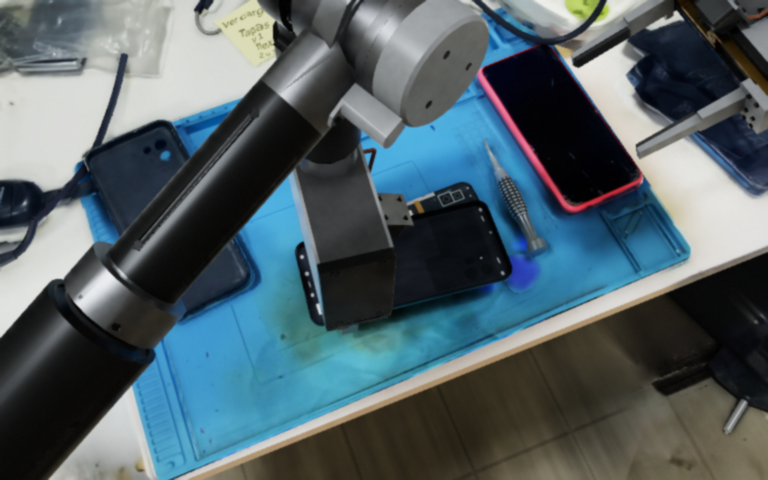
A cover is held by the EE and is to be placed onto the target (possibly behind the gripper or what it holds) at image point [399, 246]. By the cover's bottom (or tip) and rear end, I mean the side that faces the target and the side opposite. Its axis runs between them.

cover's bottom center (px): [402, 264]
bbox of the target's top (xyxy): [292, 178, 507, 322]
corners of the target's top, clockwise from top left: [292, 244], [468, 178], [507, 249], [323, 322]
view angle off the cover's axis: 28 degrees
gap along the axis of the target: 10 mm
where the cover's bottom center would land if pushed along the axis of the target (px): [402, 269]

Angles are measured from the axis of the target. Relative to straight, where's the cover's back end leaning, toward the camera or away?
It's leaning away from the camera.

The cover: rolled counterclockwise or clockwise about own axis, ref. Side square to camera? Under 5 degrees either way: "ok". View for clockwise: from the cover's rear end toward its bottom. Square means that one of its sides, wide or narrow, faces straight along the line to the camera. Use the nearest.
counterclockwise

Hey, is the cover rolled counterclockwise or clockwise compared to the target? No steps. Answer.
clockwise

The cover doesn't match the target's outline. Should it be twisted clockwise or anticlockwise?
anticlockwise

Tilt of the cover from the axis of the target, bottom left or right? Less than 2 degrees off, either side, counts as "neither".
neither

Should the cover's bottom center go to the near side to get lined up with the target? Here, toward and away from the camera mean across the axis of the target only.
no

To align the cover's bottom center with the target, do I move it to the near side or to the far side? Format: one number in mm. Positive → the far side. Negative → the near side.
20
